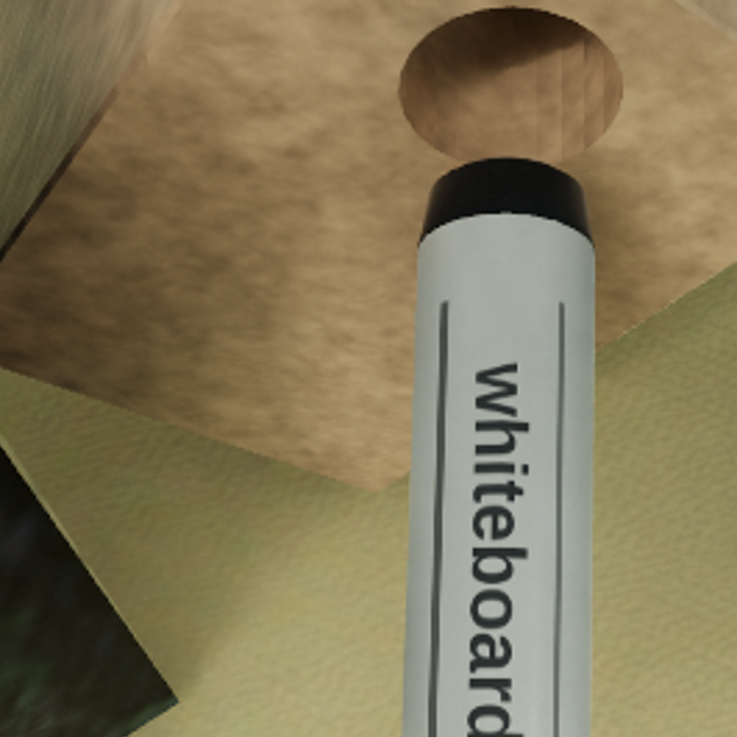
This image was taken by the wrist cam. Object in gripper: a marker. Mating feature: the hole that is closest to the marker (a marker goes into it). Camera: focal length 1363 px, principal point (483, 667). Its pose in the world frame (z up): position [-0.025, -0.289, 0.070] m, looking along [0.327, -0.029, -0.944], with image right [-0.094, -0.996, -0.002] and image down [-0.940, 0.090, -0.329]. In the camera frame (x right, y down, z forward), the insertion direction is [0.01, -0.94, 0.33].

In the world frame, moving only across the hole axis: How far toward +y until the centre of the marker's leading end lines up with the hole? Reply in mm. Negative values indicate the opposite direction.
-0.2
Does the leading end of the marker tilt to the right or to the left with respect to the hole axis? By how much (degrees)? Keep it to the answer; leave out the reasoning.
Right, 1°
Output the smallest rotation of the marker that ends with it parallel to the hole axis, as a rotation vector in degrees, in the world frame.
[1, 9, 1]
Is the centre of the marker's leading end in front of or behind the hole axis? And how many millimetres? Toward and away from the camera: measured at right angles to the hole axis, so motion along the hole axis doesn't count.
Behind, 1.8 mm
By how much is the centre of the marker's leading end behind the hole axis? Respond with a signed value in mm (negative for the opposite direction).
1.8
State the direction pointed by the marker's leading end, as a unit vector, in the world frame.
[0.98, -0.12, 0.16]
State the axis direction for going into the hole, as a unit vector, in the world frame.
[0.99, -0.11, 0.00]
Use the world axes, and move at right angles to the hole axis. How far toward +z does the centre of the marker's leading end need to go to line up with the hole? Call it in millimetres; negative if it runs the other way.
1.8
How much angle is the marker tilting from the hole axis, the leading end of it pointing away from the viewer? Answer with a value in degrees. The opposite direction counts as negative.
-9
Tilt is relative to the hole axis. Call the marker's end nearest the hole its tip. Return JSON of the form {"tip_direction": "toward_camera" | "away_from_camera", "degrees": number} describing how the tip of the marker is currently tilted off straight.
{"tip_direction": "toward_camera", "degrees": 9}
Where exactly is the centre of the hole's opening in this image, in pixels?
(510, 94)
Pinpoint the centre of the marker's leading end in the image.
(507, 191)
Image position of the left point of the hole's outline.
(398, 94)
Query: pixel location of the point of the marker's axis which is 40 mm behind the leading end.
(498, 616)
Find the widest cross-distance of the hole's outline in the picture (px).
225 px
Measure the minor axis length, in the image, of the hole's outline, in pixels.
163 px
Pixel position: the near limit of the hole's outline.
(511, 6)
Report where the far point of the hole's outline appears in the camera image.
(510, 170)
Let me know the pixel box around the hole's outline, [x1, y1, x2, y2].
[398, 6, 623, 170]
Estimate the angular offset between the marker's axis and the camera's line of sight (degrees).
61°
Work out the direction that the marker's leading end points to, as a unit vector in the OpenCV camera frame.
[0.02, -0.98, 0.18]
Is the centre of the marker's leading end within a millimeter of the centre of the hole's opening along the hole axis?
No
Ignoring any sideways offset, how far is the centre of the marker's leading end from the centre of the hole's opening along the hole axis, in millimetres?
9.4 mm
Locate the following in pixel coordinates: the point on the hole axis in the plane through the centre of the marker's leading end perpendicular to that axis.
(510, 178)
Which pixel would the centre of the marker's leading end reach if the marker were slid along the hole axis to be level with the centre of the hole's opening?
(508, 108)
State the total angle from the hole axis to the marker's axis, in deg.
9°
